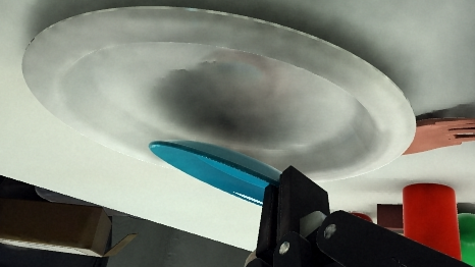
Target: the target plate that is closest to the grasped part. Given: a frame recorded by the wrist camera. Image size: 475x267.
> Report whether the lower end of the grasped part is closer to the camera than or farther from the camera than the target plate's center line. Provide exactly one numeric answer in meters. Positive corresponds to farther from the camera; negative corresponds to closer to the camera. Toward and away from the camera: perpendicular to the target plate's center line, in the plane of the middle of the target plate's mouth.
0.018
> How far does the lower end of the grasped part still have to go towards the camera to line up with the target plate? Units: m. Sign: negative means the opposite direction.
0.018
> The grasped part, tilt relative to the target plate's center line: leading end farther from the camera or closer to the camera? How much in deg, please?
Closer, 7.0°
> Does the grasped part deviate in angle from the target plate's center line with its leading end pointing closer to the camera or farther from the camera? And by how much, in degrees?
Closer, 7.0°
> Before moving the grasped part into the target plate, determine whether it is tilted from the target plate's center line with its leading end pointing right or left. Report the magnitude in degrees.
Right, 13.7°
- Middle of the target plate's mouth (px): (218, 132)
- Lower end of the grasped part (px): (245, 167)
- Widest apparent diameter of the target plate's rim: 325 px
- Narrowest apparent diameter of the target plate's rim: 124 px
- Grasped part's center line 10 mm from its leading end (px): (237, 185)
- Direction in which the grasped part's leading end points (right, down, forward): [0.37, -0.87, 0.34]
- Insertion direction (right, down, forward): [0.13, -0.88, 0.45]
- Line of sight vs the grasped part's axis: 80.1°
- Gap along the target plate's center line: 0.010 m
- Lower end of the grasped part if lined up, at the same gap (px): (215, 151)
